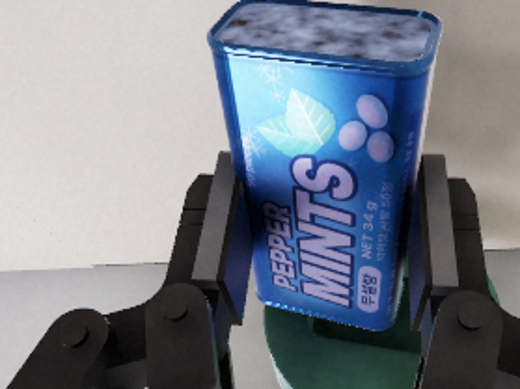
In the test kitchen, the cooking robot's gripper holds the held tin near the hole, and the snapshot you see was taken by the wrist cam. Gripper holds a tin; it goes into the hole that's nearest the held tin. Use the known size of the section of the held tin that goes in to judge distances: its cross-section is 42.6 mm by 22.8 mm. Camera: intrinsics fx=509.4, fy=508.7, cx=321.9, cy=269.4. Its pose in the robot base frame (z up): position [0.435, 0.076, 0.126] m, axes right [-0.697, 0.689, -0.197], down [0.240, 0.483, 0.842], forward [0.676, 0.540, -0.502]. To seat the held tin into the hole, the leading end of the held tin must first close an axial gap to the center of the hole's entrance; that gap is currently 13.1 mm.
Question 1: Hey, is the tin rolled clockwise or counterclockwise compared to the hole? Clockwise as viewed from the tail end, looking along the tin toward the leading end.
Clockwise
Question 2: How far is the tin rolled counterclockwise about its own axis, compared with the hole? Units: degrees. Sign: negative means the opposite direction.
-5
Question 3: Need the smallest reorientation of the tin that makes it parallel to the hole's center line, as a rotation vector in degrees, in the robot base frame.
[-7, 7, -1]
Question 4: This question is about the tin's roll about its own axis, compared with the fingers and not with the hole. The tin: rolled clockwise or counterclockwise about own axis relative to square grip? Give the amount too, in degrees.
Clockwise, 13 degrees
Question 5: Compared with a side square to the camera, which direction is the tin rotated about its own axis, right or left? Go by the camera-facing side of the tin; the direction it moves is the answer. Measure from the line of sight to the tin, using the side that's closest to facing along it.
Left
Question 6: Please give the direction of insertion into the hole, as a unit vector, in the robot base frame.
[0.69, 0.72, 0.00]
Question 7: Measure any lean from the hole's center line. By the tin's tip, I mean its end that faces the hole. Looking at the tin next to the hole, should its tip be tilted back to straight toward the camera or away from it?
Its tip should be tilted back away from the camera.
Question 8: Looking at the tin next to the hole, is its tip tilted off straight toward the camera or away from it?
Its tip is tilted off toward the camera.
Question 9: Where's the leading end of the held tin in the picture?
(329, 288)
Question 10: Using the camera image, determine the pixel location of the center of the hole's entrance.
(382, 308)
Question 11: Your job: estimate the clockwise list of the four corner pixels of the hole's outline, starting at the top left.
(319, 263), (457, 285), (452, 360), (303, 333)
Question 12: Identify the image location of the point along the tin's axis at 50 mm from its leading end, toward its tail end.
(330, 149)
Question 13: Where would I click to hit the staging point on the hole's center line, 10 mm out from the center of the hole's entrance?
(385, 294)
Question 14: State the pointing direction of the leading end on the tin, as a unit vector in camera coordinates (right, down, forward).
[0.01, 0.65, 0.76]
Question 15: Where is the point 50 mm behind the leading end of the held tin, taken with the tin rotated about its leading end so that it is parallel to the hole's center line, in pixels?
(328, 176)
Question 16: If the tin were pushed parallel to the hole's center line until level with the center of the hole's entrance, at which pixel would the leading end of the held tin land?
(329, 308)
